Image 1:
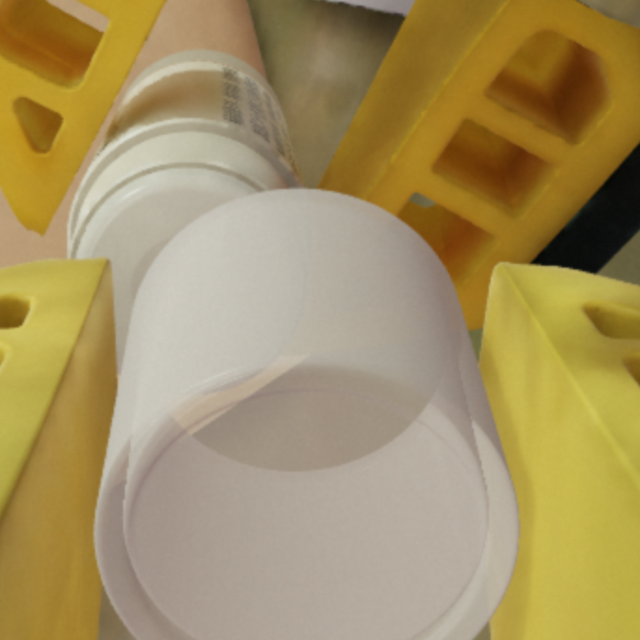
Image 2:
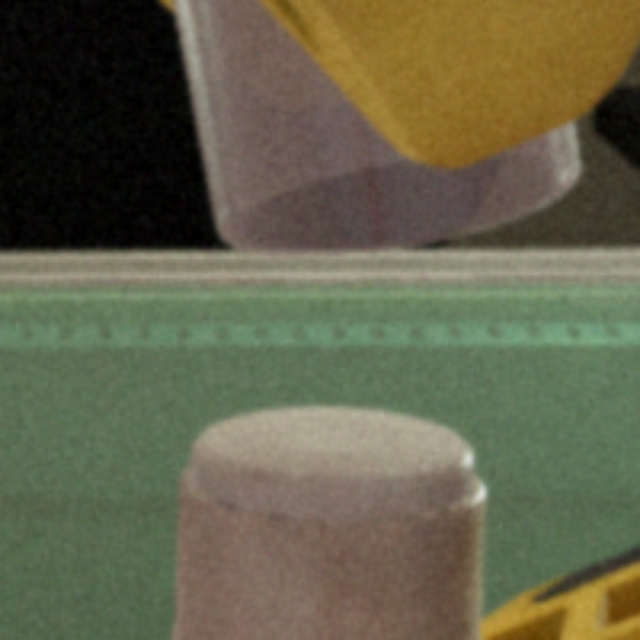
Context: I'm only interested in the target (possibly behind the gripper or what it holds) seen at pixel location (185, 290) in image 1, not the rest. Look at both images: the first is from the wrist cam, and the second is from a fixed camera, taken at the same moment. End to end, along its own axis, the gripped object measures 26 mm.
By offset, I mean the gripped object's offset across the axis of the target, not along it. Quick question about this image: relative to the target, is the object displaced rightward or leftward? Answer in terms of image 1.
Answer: It's displaced rightward.

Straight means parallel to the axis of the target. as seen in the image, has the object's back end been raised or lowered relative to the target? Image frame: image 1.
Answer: it's been lowered.

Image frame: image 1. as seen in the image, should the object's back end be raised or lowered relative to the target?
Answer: it should be raised.

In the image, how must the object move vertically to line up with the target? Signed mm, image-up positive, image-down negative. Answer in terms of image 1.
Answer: -1.1 mm

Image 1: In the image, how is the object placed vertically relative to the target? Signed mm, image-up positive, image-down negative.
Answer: +1.1 mm
